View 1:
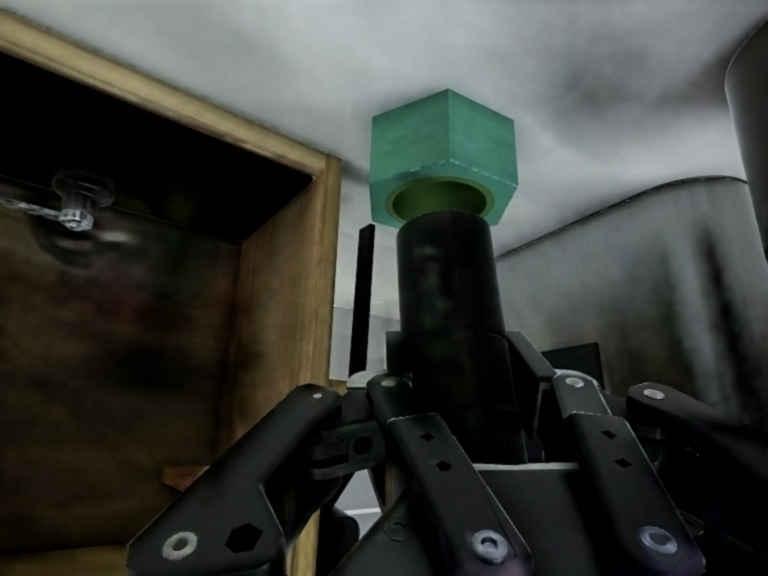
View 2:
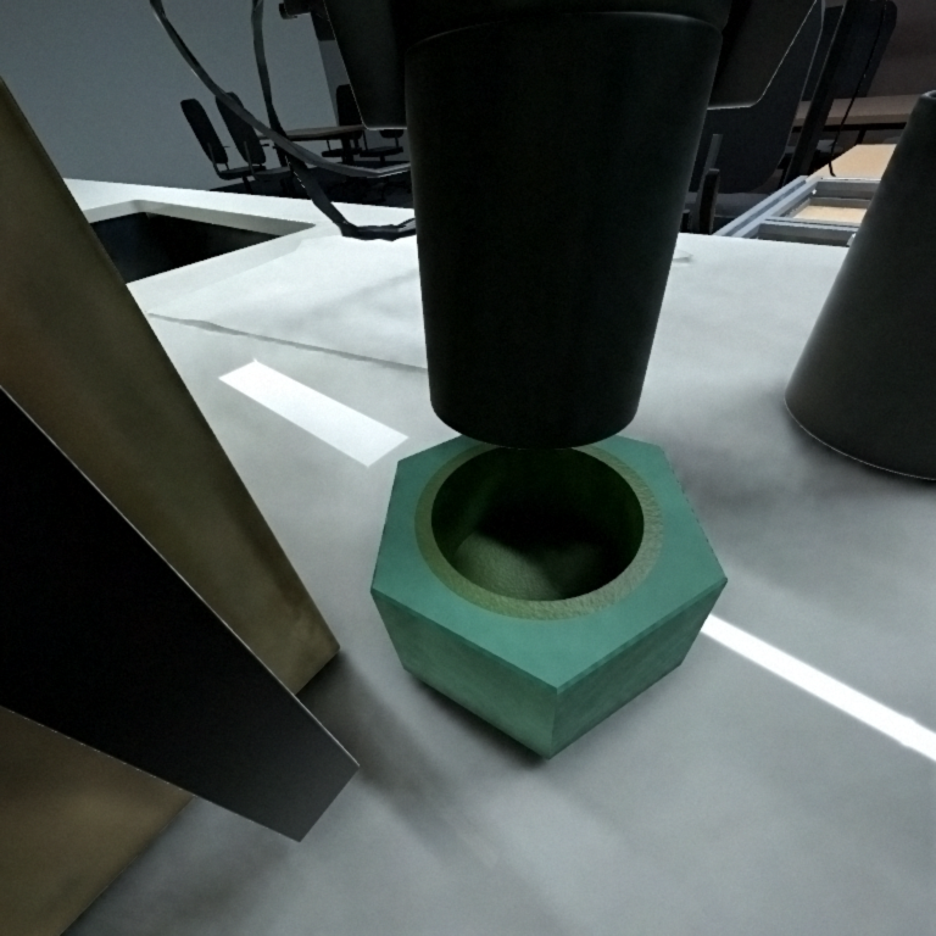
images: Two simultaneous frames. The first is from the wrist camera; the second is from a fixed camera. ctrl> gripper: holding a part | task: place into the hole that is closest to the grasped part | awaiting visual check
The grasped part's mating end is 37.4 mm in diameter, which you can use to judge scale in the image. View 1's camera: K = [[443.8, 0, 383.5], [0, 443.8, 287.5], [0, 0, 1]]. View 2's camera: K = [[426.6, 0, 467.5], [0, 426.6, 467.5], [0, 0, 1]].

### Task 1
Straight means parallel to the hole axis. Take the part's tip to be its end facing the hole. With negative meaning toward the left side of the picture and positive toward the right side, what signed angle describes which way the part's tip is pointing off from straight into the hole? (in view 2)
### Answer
-3°
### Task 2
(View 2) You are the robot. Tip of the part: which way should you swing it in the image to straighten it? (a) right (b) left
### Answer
a
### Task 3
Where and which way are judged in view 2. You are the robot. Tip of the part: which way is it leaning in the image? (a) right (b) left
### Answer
b
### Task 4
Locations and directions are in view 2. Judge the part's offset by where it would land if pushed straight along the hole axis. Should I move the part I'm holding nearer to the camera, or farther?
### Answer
I should move it nearer.
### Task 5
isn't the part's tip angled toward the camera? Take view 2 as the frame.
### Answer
yes
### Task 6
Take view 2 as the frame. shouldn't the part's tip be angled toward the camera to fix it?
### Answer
no
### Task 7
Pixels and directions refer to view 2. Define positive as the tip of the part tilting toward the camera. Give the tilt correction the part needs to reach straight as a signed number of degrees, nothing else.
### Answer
-6
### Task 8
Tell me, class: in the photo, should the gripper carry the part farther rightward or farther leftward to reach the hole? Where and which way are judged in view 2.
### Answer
It should carry it farther rightward.
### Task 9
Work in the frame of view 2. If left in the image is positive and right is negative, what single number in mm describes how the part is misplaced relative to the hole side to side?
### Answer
+1 mm
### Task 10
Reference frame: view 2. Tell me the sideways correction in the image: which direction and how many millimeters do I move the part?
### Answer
Right, 1 mm
